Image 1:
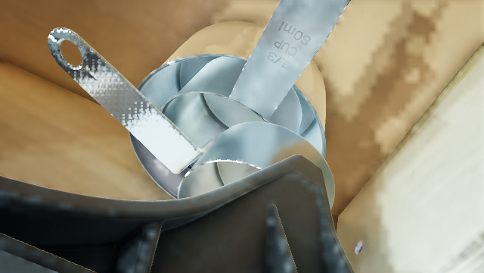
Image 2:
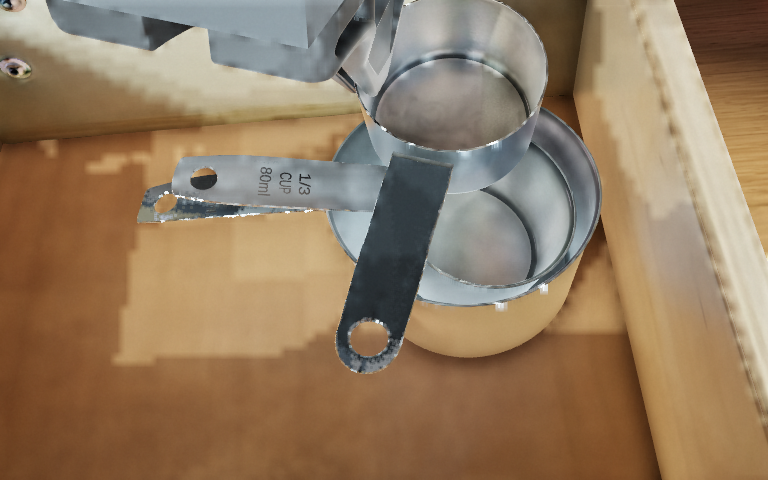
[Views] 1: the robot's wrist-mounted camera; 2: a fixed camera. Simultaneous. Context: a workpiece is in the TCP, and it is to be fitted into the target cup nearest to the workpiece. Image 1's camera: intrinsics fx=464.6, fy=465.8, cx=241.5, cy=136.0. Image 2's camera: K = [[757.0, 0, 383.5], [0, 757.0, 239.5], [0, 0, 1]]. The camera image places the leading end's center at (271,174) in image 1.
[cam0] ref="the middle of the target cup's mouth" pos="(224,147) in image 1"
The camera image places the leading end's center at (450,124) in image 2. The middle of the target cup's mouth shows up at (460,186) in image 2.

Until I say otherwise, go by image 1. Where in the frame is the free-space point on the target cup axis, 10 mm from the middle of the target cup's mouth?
(217,162)
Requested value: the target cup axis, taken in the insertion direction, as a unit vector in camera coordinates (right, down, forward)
[0.25, -0.59, 0.77]
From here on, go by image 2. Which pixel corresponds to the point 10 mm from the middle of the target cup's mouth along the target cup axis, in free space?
(460,167)
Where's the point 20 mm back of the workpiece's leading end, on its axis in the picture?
(453,88)
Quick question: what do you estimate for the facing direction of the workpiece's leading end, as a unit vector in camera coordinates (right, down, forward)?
[0.05, 0.41, 0.91]
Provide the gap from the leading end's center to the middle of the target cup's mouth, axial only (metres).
0.0045
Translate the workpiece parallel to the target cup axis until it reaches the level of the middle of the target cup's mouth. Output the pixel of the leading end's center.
(451,133)
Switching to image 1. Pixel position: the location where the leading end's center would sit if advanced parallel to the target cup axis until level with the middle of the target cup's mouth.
(273,167)
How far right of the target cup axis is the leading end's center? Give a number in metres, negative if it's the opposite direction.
0.0217
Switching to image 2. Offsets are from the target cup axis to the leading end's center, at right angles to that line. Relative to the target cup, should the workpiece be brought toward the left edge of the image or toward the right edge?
It should be brought toward the right edge.
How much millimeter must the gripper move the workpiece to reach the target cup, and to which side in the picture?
3.0 mm to the right
